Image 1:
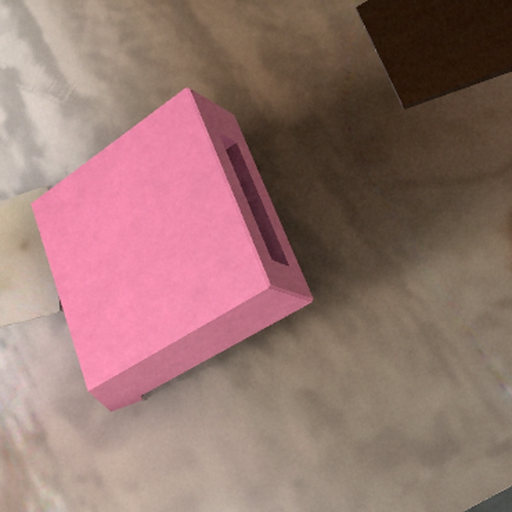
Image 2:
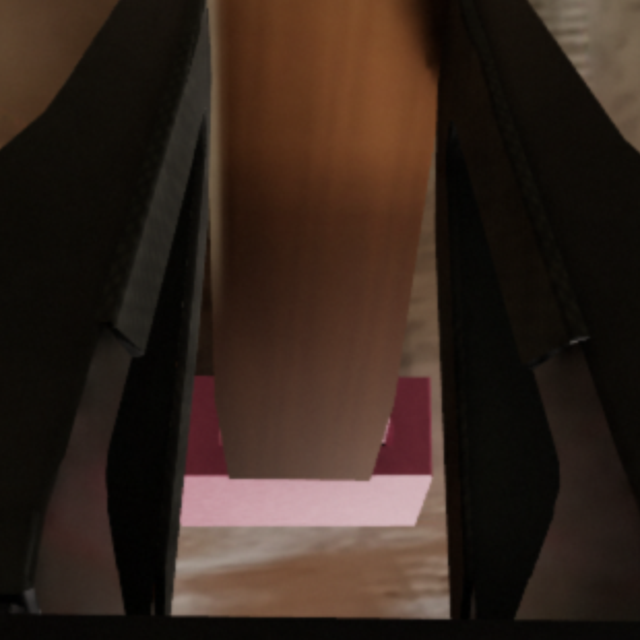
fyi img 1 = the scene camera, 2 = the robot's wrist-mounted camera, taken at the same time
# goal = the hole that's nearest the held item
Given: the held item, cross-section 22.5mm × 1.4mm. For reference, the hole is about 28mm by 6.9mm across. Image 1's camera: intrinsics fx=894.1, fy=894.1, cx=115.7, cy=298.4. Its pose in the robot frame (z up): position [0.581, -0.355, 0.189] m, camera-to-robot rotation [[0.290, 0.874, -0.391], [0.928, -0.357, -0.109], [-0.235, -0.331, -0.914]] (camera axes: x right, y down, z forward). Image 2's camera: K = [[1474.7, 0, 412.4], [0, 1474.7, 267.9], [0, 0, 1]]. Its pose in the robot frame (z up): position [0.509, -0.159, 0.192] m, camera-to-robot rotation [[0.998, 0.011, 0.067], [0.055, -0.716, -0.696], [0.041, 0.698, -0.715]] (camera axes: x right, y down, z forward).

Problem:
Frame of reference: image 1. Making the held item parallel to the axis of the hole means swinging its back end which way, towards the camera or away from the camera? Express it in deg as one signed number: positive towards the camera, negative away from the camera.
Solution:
14
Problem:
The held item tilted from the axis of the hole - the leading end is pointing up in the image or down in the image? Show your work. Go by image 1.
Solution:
Leading end at [379, 57]
10 mm back along its center line: [443, 28]
If it were straight, that would be at [438, 16]
The difference has a component of 11.6 px down in the image
At about 6.74 px/mm, that's 11.6 / 6.74 = 1.7 mm
Its back end leans asin(1.7 / 10) = 10° that way, so its leading end points up in the image
So: up
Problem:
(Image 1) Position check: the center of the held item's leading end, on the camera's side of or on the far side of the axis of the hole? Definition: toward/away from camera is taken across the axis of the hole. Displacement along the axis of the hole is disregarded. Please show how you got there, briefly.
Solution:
Image 1: leading end at [379, 57], hole at [253, 198]
Image 2: leading end at [299, 475], hole at [306, 425]
Let g be the gap along the axis, d the offset away from image 1's camera, and s the offset downward in image 1
s ≈ -8.1 mm
In image 1 it looks 27.3 mm out along the axis: 0.95 g + 0.32 d + 0.01 s = 27.3
In image 2 it looks -6.8 mm out along the axis: 0.25 g + 0.85 d + 0.46 s = -6.8
Solving: g = 33.3 mm, d = -13.4 mm
So: camera's side
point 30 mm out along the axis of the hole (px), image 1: [398, 105]
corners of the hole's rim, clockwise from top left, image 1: [218, 132], [236, 142], [289, 266], [271, 260]
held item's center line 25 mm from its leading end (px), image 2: [306, 373]
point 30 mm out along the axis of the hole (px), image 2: [306, 372]
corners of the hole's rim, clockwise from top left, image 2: [219, 404], [393, 404], [393, 445], [218, 445]
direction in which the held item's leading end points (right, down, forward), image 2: [-0.09, 0.61, 0.79]
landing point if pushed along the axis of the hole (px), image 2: [300, 521]
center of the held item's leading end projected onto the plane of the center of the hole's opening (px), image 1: [207, 173]
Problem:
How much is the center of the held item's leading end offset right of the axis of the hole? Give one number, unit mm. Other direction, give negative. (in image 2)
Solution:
-0.5
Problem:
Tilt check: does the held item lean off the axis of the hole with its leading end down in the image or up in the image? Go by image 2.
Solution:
down
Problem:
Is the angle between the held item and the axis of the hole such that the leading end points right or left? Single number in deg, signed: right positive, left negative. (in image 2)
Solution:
-2
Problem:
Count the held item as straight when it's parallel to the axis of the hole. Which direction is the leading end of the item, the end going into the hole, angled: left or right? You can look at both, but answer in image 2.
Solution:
left
